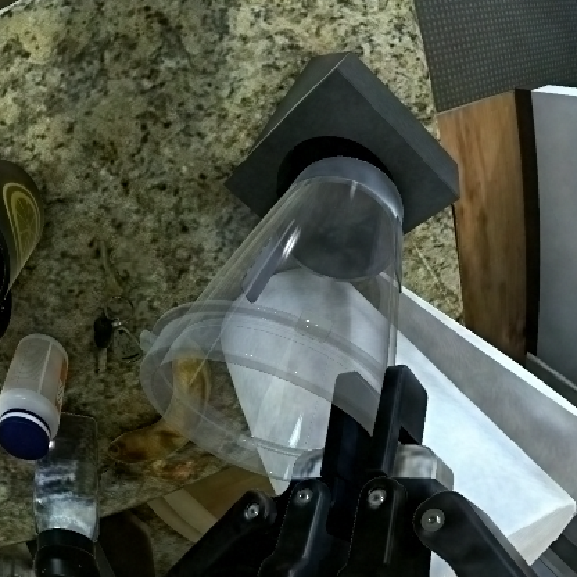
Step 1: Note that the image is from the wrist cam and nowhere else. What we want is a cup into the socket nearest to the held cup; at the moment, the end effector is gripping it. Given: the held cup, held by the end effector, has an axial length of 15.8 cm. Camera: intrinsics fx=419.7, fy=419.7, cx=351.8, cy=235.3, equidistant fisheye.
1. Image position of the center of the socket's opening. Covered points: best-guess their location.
(333, 191)
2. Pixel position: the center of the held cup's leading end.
(346, 206)
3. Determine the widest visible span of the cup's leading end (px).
112
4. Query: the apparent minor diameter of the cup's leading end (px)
93
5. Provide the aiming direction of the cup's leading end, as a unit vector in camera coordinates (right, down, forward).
[0.19, -0.58, 0.79]
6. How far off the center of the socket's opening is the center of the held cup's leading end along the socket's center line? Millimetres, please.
6 mm
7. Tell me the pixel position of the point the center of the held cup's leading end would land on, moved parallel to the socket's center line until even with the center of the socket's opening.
(348, 201)
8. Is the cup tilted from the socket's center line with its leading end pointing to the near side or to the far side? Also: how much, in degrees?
0°
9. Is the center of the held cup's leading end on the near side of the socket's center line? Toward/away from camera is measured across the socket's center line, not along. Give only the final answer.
no
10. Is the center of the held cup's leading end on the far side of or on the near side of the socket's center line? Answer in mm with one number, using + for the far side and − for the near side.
4
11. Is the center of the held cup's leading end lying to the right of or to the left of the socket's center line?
right
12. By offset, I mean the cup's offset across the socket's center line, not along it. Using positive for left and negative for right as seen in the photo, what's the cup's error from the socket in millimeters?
-11 mm
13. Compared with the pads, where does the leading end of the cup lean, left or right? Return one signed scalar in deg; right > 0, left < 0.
0
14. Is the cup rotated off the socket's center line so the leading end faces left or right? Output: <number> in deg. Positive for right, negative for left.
1
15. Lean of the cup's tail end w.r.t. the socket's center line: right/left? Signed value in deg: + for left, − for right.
1
